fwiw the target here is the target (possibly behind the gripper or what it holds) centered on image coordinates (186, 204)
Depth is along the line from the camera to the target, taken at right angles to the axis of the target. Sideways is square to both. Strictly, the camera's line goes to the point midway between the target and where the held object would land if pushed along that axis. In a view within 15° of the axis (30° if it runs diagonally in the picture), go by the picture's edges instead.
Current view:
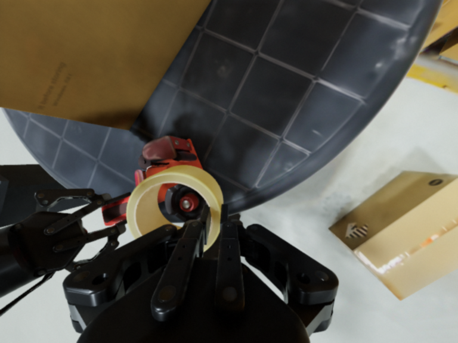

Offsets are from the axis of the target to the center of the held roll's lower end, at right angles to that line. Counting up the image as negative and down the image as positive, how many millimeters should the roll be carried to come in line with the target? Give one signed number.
+3.6 mm
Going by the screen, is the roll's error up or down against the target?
The error is up on the screen.
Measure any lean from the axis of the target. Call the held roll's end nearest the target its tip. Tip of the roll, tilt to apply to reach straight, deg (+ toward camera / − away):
6°
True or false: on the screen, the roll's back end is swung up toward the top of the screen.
False
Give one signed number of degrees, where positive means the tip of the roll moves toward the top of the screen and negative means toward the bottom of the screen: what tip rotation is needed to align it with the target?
-11
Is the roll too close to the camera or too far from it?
Too close
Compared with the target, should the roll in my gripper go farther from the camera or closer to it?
It should go farther from the camera.
